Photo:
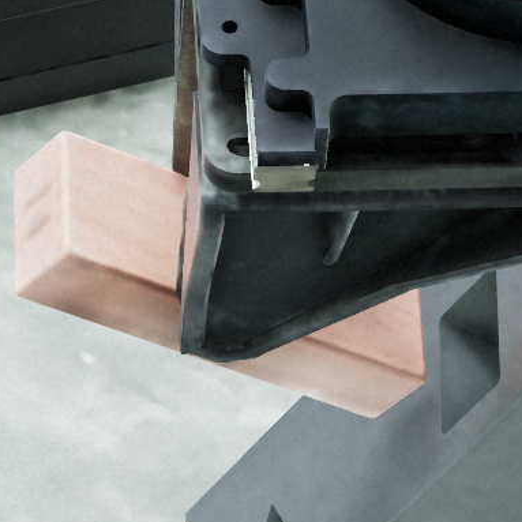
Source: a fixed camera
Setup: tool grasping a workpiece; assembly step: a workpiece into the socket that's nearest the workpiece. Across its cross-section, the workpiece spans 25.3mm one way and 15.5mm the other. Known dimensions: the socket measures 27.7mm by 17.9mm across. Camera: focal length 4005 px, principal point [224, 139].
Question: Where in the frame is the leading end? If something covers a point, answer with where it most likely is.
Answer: [396, 340]
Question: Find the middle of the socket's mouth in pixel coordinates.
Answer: [469, 349]
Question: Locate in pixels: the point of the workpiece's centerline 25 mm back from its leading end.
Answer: [282, 299]
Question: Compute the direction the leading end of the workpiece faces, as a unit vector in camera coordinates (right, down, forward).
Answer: [0.81, 0.31, 0.50]
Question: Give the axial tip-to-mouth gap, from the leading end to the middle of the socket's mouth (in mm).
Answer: 13 mm
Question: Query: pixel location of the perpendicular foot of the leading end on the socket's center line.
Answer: [407, 322]
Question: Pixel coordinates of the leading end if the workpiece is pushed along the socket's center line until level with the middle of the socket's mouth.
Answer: [458, 367]
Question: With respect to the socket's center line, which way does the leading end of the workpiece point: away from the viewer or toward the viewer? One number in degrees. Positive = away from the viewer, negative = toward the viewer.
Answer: 8
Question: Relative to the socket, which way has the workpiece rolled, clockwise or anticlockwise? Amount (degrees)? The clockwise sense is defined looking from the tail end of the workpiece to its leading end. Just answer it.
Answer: Clockwise, 6°
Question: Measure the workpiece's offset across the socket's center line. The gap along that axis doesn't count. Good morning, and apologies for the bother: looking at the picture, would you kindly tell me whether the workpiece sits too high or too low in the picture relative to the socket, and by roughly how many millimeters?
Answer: Too low, by 4 mm
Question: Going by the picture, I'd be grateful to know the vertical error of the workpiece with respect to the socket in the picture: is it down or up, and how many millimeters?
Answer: Down, 4 mm
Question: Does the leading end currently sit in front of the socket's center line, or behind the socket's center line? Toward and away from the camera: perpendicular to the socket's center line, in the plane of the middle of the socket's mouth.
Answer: Behind
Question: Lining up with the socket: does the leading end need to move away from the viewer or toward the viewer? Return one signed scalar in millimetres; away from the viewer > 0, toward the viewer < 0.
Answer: -1
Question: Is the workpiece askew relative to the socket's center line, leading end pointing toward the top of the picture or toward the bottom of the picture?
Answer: Up
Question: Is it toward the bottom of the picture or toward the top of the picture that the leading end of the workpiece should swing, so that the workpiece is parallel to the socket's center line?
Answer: Down
